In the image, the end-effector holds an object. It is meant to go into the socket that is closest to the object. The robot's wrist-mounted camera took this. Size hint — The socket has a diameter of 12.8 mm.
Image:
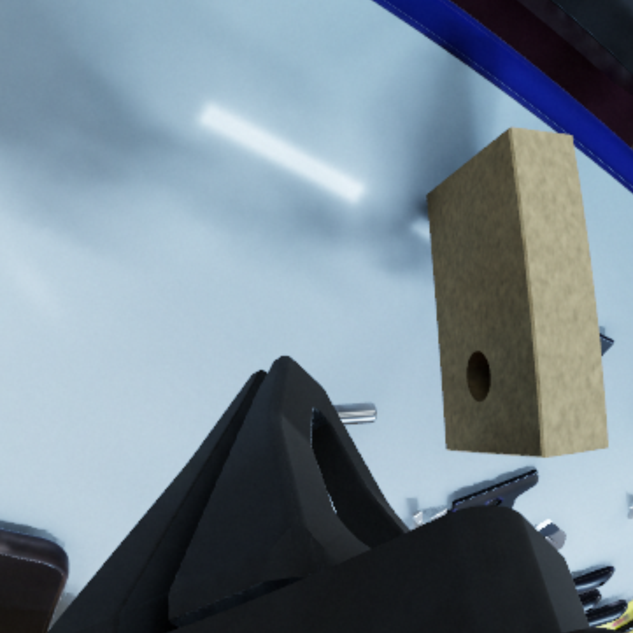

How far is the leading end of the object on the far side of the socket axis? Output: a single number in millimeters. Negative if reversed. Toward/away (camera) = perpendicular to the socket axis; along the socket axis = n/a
-0.6
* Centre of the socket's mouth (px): (478, 376)
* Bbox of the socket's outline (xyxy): [466, 351, 490, 401]
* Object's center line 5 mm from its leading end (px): (354, 413)
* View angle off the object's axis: 74 degrees
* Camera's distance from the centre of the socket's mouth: 16.5 cm
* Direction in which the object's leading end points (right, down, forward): [0.96, -0.02, 0.27]
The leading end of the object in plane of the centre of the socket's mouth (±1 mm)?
No
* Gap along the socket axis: 28.2 mm
